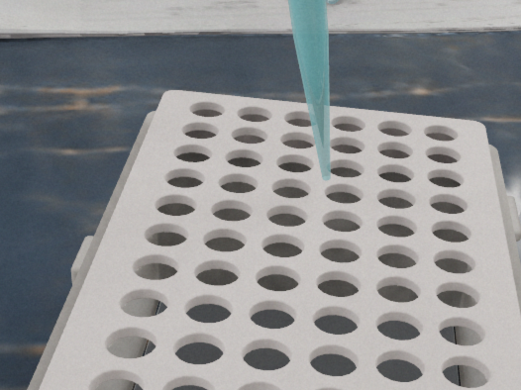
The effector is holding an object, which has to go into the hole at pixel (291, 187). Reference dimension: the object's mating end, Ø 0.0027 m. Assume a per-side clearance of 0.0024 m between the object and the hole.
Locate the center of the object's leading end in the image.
x=326, y=178
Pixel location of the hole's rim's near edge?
x=290, y=197
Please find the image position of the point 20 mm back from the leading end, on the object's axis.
x=316, y=90
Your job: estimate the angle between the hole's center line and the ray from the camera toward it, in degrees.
60
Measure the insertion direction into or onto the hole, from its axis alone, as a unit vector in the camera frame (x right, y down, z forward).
[-0.11, 0.80, 0.60]
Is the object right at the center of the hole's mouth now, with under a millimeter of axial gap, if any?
No
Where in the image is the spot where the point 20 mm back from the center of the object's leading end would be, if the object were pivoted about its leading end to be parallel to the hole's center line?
x=335, y=83
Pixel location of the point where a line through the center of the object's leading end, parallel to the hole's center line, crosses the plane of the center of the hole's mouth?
x=324, y=196
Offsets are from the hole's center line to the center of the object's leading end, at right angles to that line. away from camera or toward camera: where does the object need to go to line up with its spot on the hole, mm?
away from camera, 2 mm
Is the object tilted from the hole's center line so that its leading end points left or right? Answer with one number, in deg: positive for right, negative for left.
9
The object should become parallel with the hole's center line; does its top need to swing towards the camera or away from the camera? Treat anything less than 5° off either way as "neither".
Away
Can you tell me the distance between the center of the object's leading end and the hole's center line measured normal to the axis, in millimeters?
7
